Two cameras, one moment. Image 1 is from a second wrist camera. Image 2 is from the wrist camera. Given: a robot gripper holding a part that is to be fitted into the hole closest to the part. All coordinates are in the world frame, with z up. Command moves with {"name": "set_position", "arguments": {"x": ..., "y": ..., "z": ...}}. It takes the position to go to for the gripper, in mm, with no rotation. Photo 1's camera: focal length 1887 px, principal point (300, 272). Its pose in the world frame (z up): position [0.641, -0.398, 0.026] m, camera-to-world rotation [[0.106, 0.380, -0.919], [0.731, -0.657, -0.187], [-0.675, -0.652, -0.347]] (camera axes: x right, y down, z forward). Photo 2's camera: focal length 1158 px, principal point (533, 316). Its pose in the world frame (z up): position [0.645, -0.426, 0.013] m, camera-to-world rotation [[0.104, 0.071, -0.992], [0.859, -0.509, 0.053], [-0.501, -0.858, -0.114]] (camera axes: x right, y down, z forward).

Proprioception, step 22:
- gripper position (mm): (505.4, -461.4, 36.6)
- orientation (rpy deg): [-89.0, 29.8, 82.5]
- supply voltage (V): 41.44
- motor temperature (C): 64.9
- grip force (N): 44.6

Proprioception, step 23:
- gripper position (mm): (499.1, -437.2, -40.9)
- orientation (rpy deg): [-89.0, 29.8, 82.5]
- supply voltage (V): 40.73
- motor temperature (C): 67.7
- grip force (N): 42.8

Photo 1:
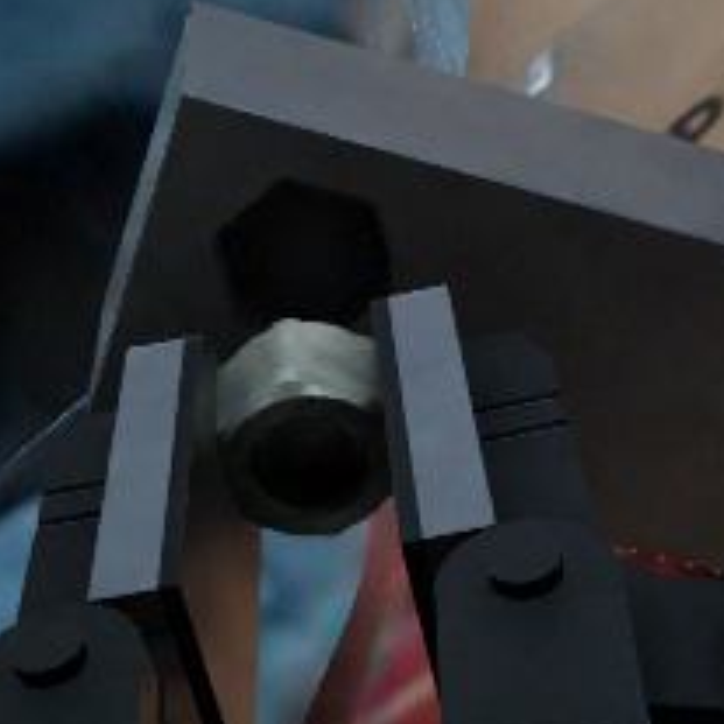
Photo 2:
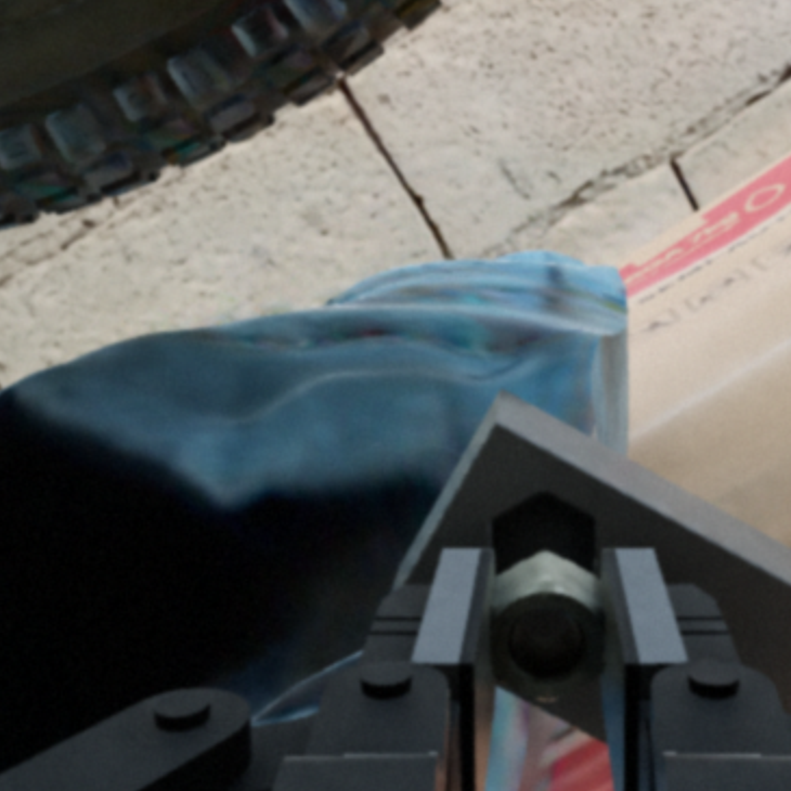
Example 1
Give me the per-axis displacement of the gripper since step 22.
(-6.3, 24.2, -77.5)
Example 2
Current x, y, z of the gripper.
(499.1, -437.2, -40.9)
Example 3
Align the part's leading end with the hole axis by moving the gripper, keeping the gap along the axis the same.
{"name": "set_position", "arguments": {"x": 499.0, "y": -438.3, "z": -42.5}}
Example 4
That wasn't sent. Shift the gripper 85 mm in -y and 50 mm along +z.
{"name": "set_position", "arguments": {"x": 499.1, "y": -522.2, "z": 9.1}}
